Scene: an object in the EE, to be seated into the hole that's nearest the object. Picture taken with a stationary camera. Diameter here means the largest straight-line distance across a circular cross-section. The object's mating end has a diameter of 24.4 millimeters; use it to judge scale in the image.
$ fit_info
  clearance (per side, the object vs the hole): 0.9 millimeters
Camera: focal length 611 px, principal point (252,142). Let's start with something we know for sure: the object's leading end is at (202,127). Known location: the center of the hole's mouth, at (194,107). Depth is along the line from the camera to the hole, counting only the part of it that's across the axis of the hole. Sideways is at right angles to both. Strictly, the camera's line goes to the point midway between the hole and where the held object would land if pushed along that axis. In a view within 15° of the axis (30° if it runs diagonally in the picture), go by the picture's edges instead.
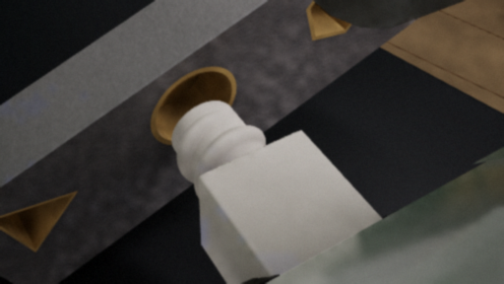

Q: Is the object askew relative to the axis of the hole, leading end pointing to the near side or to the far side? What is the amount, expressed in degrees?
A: 3° to the far side
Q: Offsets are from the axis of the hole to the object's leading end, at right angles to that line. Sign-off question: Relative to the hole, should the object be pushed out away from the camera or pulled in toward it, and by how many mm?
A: Out away from the camera, 3.0 mm
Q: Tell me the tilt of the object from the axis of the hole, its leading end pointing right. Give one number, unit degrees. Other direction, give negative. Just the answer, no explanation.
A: 1
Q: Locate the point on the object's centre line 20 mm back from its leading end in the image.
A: (238,175)
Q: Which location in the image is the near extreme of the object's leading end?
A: (187,110)
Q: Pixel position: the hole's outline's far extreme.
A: (210,126)
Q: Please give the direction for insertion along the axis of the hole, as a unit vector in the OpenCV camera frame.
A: [-0.57, -0.65, 0.51]
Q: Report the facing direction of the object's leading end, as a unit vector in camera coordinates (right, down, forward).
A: [-0.53, -0.64, 0.55]
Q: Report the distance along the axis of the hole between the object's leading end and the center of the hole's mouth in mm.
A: 9.4 mm
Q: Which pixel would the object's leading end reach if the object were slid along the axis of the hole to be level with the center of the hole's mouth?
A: (185,107)
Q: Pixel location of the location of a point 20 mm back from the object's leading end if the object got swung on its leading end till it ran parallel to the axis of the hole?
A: (241,175)
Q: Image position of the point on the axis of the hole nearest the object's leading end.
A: (211,127)
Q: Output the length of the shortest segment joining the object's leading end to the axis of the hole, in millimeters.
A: 3.7
